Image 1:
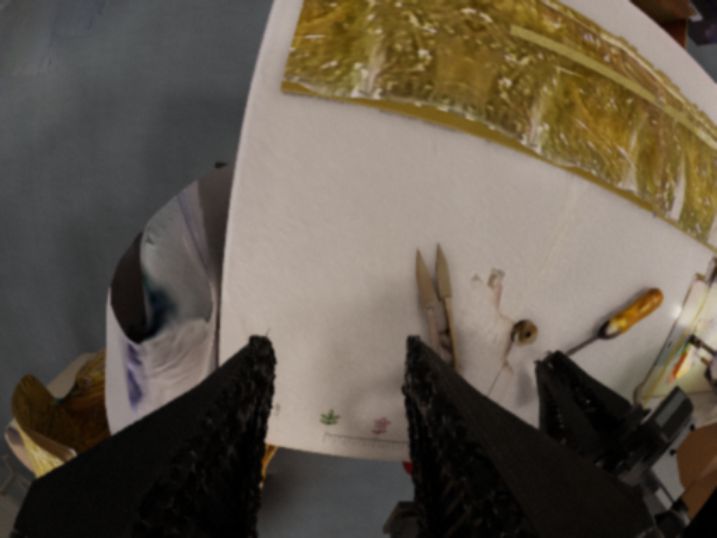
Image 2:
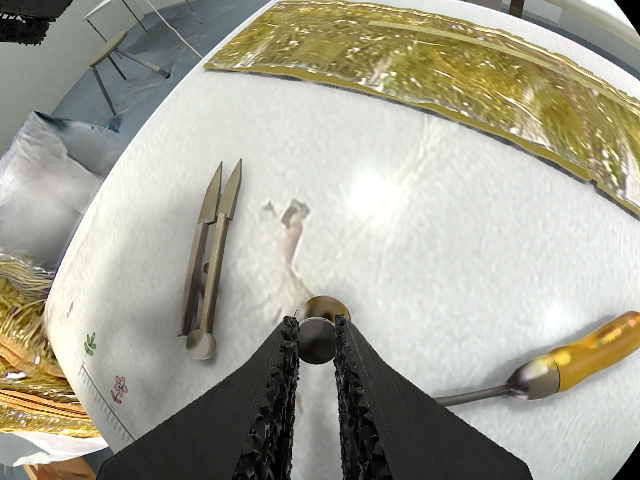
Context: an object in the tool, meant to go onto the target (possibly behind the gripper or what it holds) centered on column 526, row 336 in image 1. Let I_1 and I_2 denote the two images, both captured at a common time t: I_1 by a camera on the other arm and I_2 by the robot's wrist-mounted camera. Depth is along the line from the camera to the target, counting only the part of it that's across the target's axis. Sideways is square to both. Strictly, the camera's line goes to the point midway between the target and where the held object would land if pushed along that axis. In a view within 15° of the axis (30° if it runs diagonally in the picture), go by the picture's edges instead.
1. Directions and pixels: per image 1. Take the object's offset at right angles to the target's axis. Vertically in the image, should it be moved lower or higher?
Higher
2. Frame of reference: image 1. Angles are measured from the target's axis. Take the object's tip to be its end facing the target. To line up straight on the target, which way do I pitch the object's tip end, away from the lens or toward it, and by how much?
Away from the lens, 19.4°
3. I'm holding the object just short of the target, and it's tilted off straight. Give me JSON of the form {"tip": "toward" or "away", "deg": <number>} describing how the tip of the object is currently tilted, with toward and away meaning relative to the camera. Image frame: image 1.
{"tip": "toward", "deg": 19.4}
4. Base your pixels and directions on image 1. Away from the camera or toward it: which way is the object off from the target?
away
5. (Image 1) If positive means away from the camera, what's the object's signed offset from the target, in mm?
+9.0 mm
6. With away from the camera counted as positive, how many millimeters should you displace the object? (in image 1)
-9.0 mm
